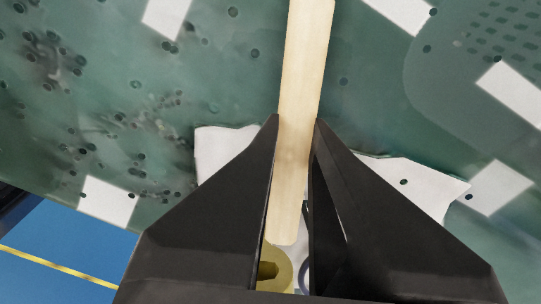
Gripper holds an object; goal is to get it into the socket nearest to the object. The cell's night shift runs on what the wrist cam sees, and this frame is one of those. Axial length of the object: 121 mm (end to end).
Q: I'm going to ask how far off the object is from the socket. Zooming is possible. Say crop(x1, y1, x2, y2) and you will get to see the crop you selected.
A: crop(230, 114, 420, 304)
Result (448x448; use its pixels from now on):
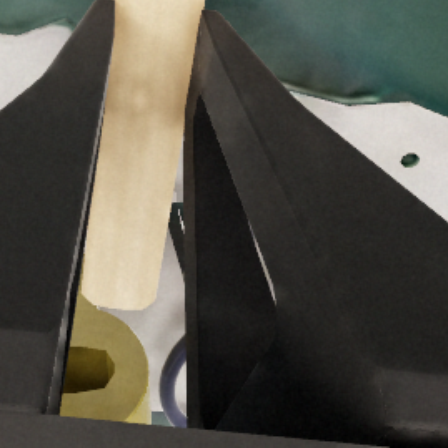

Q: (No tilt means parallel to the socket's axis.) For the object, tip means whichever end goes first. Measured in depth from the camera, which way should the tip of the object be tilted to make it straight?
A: Away from the camera

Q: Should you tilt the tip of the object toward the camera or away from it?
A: away

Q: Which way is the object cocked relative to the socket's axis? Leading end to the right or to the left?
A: Left

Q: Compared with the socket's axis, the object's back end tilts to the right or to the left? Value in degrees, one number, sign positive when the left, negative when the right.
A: -10

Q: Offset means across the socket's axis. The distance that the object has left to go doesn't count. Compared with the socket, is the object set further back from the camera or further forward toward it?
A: Further forward
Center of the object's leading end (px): [117, 300]
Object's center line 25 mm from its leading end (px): [131, 193]
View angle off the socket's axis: 36°

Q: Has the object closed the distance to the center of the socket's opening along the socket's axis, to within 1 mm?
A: No
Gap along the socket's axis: 24.1 mm
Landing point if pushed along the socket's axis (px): [123, 375]
